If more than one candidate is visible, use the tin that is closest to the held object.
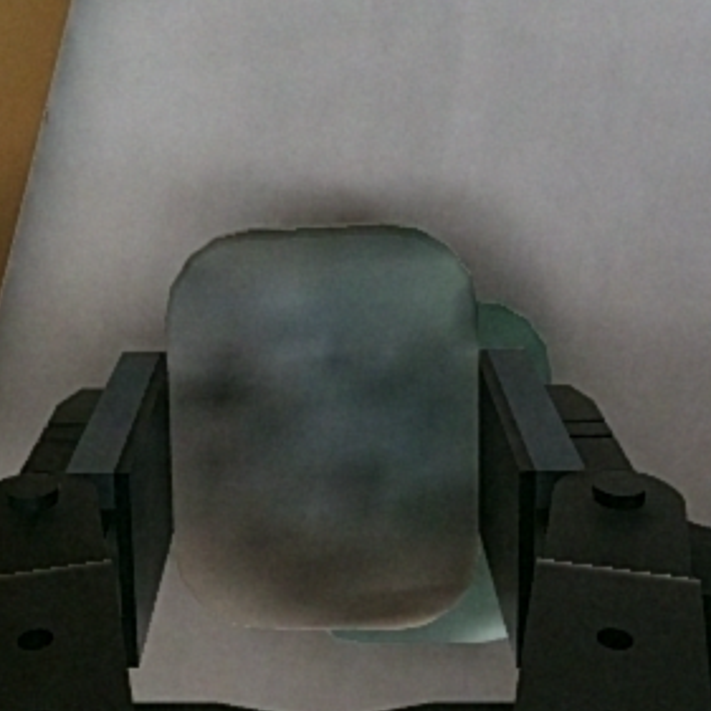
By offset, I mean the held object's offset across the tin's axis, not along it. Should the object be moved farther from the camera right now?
Yes
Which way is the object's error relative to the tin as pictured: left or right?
Left
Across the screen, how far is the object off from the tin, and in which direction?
12.4 mm to the left
